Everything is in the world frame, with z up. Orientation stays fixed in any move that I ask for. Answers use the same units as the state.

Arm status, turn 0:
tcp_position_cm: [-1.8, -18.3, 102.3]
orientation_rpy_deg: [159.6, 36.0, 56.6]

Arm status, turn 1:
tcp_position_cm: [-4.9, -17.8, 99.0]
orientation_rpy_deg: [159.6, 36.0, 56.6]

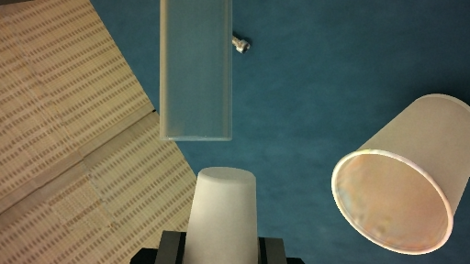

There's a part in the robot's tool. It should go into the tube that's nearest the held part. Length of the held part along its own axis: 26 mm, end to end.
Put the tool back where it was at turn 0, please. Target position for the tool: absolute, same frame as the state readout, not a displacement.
[-1.8, -18.3, 102.3]
